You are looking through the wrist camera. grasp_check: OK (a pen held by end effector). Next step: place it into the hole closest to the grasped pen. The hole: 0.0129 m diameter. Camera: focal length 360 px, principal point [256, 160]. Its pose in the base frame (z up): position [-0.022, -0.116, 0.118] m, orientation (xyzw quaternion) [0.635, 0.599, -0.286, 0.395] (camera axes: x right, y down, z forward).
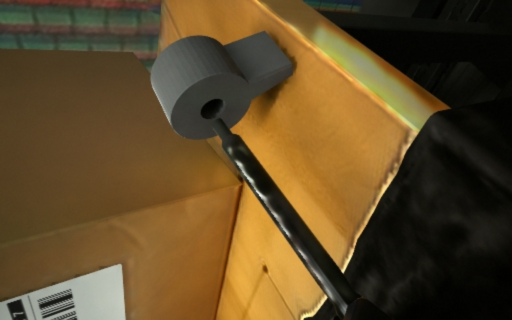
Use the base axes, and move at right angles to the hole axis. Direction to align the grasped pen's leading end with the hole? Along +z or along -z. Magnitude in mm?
-z, 1.3 mm
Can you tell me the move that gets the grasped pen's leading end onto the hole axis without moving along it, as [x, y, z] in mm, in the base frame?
[-0.8, 0.8, -1.3]
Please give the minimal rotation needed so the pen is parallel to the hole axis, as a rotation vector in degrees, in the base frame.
[4, -4, 0]
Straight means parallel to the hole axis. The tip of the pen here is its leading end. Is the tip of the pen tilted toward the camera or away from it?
toward
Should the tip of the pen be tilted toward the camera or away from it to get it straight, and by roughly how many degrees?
Away from the camera, 4°
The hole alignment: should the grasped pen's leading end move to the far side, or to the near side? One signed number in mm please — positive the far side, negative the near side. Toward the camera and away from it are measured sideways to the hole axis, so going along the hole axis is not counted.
-0.2
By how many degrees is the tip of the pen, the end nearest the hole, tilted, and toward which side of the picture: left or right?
5° to the left
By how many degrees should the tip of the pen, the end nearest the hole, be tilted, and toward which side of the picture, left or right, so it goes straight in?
5° to the right
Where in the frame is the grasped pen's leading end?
[217, 123]
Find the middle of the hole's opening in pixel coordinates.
[213, 109]
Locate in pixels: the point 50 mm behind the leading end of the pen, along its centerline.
[276, 205]
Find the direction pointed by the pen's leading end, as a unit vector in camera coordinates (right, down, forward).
[-0.54, -0.72, 0.43]
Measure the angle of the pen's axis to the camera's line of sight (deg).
56°
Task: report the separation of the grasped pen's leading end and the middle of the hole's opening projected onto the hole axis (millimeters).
8.2 mm
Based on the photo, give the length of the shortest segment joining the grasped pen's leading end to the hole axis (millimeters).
1.7 mm
